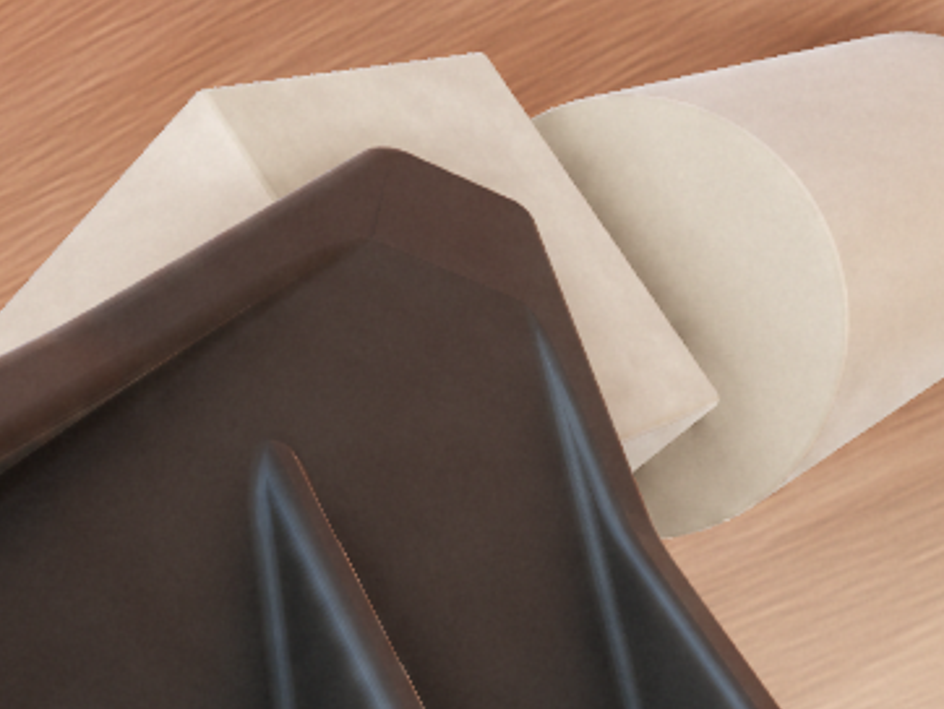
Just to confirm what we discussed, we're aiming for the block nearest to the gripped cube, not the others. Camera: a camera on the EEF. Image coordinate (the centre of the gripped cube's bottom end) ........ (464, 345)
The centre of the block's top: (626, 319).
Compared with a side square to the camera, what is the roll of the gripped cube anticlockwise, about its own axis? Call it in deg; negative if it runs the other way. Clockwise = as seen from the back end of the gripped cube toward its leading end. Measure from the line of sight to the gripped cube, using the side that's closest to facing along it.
19
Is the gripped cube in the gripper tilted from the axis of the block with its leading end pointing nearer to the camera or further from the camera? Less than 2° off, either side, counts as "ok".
Nearer
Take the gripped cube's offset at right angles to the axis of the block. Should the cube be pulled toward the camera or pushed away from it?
pulled
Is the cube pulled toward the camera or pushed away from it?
pushed
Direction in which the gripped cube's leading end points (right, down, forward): [0.53, -0.17, 0.83]
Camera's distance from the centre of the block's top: 15.9 cm
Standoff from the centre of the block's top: 0.51 cm
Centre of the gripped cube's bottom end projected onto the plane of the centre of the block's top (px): (490, 337)
